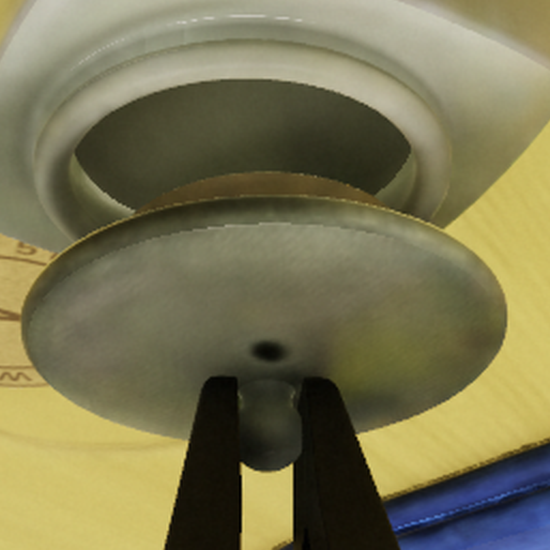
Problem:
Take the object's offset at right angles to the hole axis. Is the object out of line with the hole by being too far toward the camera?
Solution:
No
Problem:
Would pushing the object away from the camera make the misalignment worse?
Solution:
Yes
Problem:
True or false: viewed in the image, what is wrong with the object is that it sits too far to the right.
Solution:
True
